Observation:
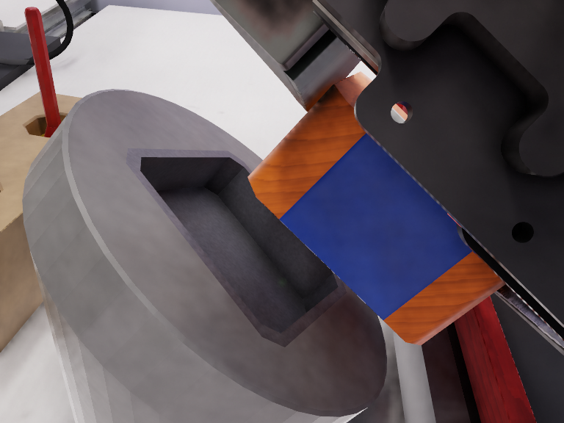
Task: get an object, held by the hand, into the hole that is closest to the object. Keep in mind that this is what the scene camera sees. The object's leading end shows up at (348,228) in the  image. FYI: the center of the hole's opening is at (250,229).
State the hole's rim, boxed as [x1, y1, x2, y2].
[129, 157, 342, 339]

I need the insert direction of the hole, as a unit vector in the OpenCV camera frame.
[-0.67, 0.65, 0.35]

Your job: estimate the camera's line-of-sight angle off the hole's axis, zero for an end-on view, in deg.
66 degrees

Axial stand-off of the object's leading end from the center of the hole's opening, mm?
24.3 mm

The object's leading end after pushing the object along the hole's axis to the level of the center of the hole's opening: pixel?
(293,277)

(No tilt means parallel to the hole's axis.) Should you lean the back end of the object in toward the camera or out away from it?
away

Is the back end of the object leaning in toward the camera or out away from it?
toward

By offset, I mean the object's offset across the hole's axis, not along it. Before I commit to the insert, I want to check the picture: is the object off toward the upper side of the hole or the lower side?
It's off toward the lower side in the picture.

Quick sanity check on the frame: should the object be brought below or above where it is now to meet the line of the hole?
Above

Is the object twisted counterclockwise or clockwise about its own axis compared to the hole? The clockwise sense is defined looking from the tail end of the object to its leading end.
Counterclockwise

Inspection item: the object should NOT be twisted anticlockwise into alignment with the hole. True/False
True

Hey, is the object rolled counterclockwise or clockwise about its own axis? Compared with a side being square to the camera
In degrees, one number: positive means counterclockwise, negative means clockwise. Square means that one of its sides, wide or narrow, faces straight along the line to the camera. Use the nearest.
9
